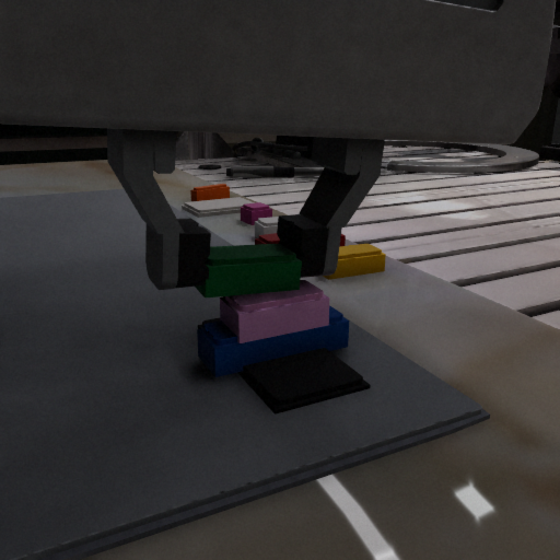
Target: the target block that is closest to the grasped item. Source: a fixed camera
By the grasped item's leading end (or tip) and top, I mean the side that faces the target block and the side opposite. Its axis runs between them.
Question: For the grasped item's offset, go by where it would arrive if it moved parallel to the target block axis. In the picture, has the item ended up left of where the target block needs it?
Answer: Yes
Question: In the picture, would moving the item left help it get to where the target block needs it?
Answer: No
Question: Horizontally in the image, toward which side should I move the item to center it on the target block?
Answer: The right.
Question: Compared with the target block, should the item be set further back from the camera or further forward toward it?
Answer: Further forward
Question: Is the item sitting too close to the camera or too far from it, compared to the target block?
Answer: Too far
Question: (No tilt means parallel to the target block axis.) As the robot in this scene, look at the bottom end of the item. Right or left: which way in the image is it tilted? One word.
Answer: left
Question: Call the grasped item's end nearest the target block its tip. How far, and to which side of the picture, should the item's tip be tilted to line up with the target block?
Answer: 4° to the right
